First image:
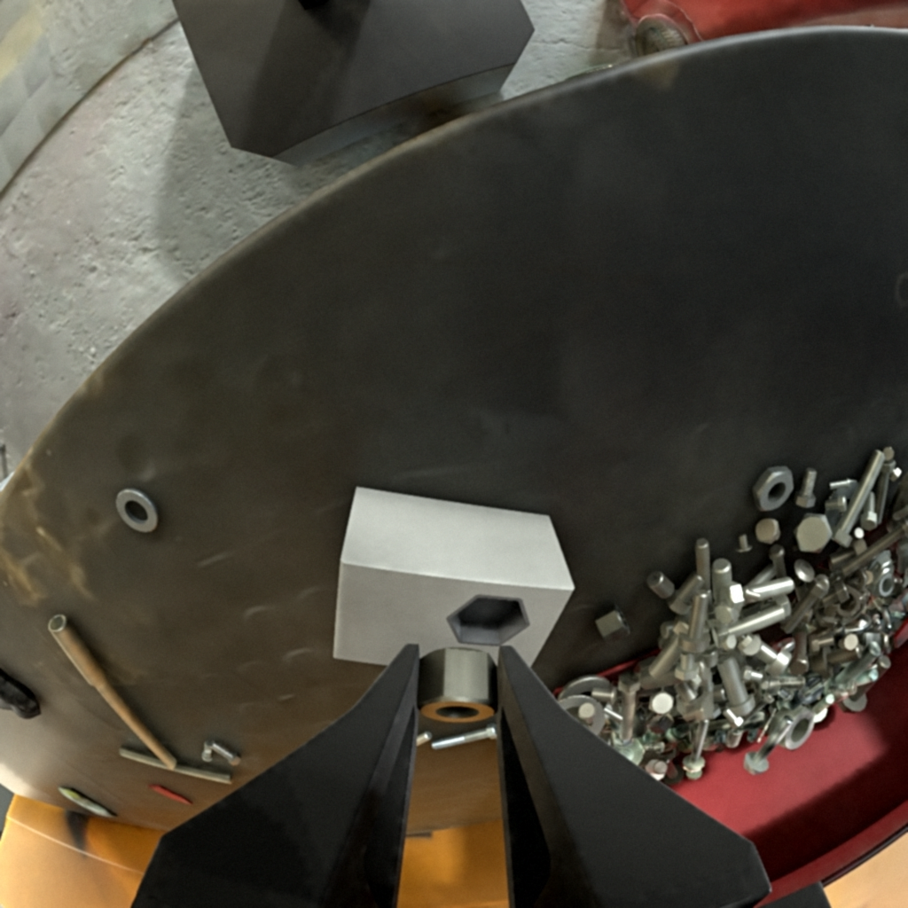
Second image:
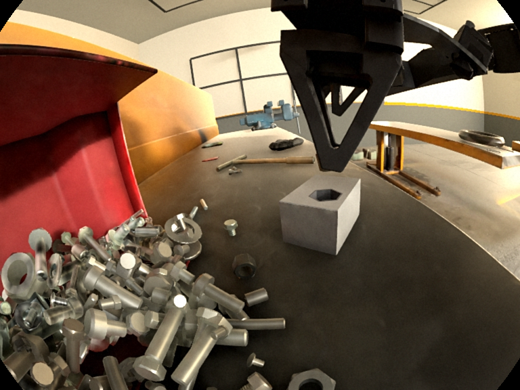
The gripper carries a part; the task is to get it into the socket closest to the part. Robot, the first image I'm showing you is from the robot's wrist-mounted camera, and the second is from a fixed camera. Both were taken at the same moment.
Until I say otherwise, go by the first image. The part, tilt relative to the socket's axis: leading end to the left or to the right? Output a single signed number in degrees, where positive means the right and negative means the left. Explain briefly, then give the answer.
Leading end at (458, 661)
10 mm back along its center line: (457, 699)
If it were straight, that would be at (461, 695)
The difference has a component of 4.1 px to the left
At about 4.39 px/mm, that's 4.1 / 4.39 = 0.9 mm
Its back end leans asin(0.9 / 10) = 5° that way, so its leading end points to the right
Answer: 5
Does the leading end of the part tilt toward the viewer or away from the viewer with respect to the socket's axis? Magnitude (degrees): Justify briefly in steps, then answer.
If it were straight, the part would be seen about 55° from end-on
It's seen about 66° from end-on
Its back end leans 66 - 55 = 11° away from the viewer, so its leading end points toward the viewer
Answer: 11° toward
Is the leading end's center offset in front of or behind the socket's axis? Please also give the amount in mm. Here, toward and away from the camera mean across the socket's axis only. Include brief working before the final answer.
The first image: leading end at (458, 661), socket at (489, 622)
The second image: leading end at (333, 168), socket at (325, 194)
Let g be the gap along the axis, d the offset away from the first image's camera, and s the offset to the right in the first image
s ≈ -8.8 mm
In the first image it looks 8.6 mm out along the axis: 0.77 g + 0.63 d + 0.03 s = 8.6
In the second image it looks 6.1 mm across the axis (right is positive): -1.0 d - 0.07 s = 6.1
Solving: g = 16.0 mm, d = -5.5 mm
Answer: 5.5 mm in front
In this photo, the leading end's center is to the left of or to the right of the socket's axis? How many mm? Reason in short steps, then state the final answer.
Leading end at (458, 661), socket at (489, 622)
Gap along the axis ≈ 16.0 mm
Pushed straight in, it lands at (454, 612)
Its miss has a component of 32.9 px to the left
Scale that way ≈ 3.73 px/mm
Offset = 32.9 / 3.73 = 8.8 mm
Answer: 8.8 mm left
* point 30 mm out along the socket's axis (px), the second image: (323, 151)
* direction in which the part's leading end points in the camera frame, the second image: [0.29, 0.94, 0.20]
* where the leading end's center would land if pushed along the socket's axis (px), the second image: (333, 190)
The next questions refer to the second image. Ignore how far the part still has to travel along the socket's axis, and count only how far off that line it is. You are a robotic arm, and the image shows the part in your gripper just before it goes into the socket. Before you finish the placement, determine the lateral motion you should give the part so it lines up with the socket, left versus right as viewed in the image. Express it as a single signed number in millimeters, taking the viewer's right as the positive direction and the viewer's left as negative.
-5.9 mm
